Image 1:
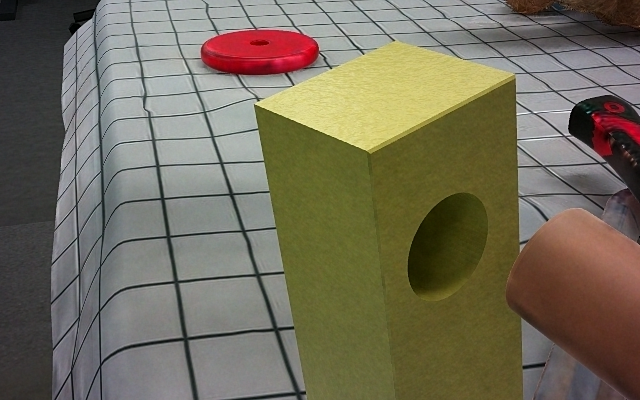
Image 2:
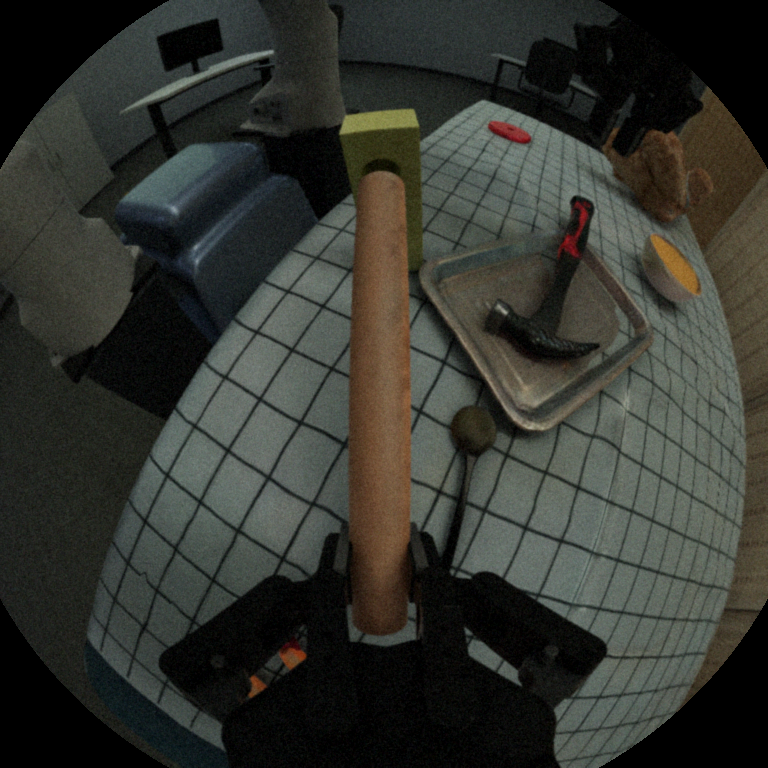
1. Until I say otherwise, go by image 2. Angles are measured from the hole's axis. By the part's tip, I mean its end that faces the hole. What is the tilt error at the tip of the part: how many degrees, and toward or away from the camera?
12.8° toward the camera
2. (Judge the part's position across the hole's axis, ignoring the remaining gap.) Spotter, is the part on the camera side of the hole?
Yes
